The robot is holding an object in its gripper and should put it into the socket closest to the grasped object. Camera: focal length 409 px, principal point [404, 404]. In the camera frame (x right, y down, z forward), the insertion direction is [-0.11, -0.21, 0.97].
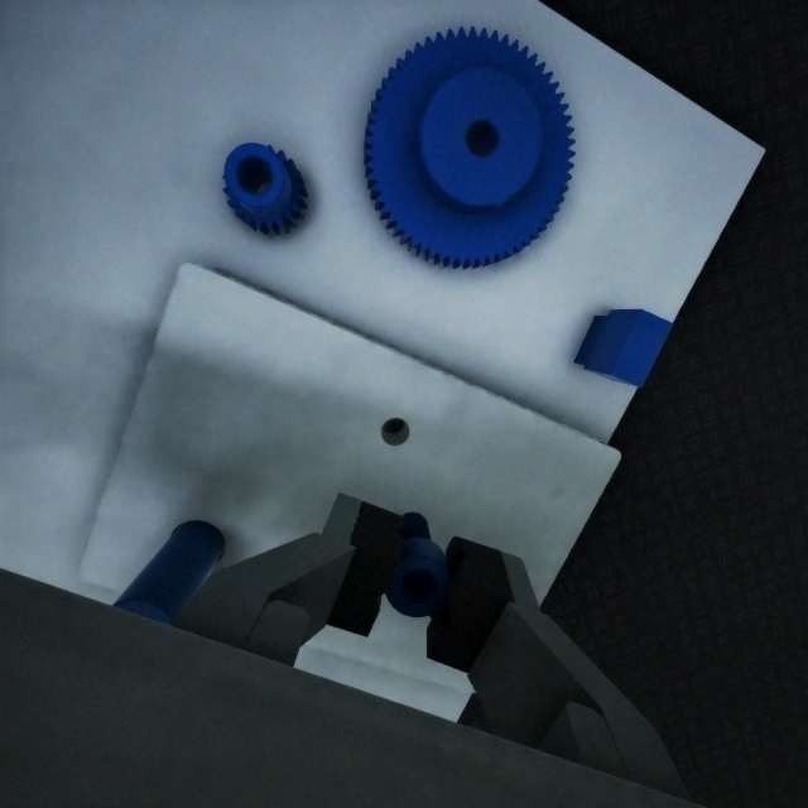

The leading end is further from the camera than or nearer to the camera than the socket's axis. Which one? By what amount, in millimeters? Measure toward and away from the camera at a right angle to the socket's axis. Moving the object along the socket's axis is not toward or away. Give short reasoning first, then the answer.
Leading end at [411, 526], socket at [395, 432]
Gap along the axis ≈ 30.6 mm
Pushed straight in, it lands at [400, 479]
Its miss has a component of 47.1 px further from the camera
Scale that way ≈ 2.93 px/mm
Offset = 47.1 / 2.93 = 16.1 mm
Final answer: Further, 16.1 mm
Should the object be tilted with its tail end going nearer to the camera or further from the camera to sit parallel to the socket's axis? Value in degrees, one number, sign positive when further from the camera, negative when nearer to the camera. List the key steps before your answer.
If it were straight, the object would be seen about 30° from end-on
It's seen about 23° from end-on
Its tail end leans 30 - 23 = 7° nearer to the camera, so its leading end points further from the camera
Final answer: 7
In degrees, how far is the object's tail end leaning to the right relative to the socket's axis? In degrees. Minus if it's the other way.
-3
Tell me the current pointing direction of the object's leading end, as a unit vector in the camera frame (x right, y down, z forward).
[-0.02, -0.11, 0.99]
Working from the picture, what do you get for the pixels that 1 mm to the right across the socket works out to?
3.1
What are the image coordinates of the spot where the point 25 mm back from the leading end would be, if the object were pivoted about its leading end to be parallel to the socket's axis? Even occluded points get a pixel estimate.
[427, 590]
